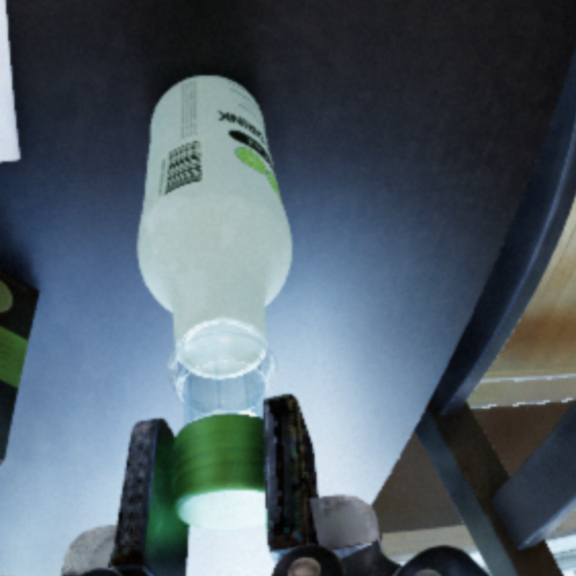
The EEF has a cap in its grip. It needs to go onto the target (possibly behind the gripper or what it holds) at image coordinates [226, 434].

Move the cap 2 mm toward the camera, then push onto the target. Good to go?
No. That move goes the wrong way. Swing the cap's tail end 4 degrees toward the camera, pivoting on its leading end. Shift the cap 2 mm away from the camera. Then slide it straight on.
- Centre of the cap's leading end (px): [228, 441]
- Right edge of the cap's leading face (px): [284, 438]
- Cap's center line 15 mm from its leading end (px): [230, 500]
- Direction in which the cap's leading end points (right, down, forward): [-0.01, -0.65, 0.76]
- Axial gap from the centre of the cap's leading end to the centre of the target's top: 4 mm
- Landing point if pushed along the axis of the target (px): [227, 428]
